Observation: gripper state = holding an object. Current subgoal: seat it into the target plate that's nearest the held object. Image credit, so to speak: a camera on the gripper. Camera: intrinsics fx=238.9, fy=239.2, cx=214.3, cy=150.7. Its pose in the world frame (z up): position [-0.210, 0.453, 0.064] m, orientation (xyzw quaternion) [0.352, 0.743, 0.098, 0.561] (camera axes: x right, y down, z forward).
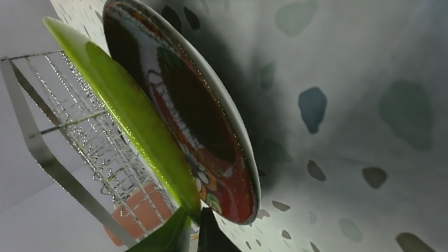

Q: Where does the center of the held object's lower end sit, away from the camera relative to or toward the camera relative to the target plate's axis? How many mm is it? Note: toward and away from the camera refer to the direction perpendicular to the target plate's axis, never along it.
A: Hard to tell from this view: probably between 2.0 mm toward and 10.0 mm away. I'd look again from closer, or from another side.
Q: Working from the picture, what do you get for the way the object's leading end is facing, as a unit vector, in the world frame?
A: [-0.10, 0.00, -0.99]
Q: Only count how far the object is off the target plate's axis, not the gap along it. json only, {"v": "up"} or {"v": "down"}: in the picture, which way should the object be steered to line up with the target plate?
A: {"v": "down"}
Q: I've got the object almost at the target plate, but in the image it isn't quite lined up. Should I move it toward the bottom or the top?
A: bottom
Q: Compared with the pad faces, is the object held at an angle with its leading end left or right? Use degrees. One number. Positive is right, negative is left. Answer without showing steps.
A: 51.1
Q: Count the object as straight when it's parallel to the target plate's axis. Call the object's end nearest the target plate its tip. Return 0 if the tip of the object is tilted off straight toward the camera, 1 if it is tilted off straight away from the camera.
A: 0
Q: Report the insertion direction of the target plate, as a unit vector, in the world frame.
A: [0.00, 0.00, -1.00]
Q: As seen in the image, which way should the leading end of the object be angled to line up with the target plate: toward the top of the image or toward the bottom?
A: bottom
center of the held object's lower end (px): (152, 121)
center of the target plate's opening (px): (171, 130)
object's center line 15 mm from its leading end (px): (134, 133)
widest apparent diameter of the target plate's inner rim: 252 px
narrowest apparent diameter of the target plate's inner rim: 70 px
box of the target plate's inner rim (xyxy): [105, 3, 252, 222]
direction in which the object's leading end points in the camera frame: [0.77, -0.58, 0.26]
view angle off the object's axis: 82.9°
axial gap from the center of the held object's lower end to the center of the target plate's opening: 6.2 mm
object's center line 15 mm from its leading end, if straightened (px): (133, 132)
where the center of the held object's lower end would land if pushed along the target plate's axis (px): (159, 116)
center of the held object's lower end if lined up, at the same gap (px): (164, 135)
